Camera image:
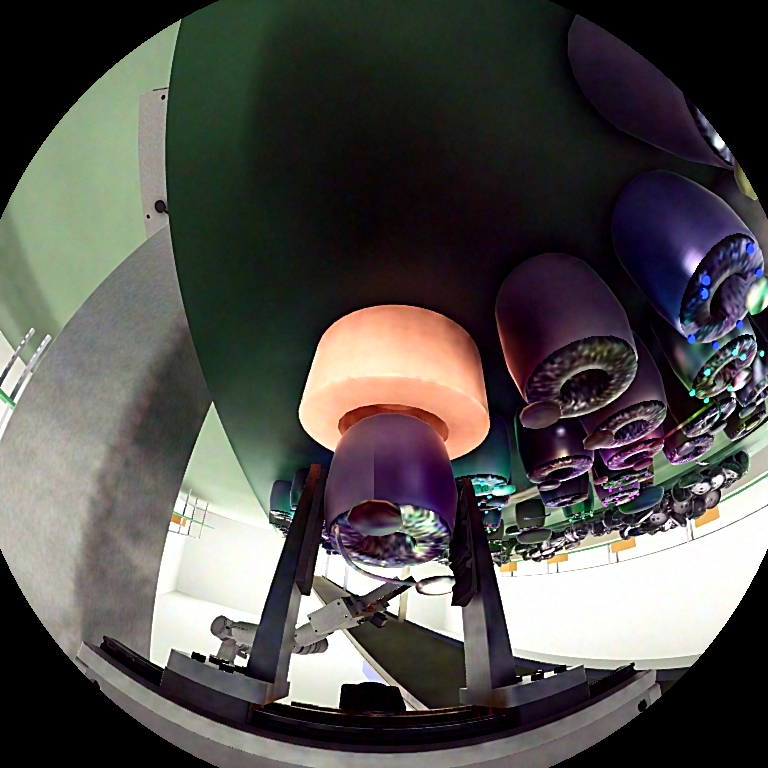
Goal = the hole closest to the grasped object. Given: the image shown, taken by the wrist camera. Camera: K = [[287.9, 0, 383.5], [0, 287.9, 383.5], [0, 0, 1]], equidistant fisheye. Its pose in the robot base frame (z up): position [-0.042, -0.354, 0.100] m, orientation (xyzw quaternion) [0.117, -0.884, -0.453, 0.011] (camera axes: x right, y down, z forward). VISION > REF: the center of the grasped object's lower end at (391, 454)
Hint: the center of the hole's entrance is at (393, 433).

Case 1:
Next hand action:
Swing the grasped object's rear end 2° to the left and 24° further from the camera, pivoting on its leading end. Shift the grasped object 1 mm nearer to the camera. Then slide it straight in.
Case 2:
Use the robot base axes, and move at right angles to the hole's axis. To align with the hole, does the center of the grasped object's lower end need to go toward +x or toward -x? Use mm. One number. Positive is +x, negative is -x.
0
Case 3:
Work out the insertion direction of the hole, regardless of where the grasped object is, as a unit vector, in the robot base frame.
[0.00, 0.00, -1.00]
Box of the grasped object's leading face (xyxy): [338, 411, 444, 488]
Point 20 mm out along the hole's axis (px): (389, 473)
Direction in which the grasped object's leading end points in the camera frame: [0.03, -0.49, 0.87]
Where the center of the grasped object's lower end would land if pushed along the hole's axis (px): (393, 434)
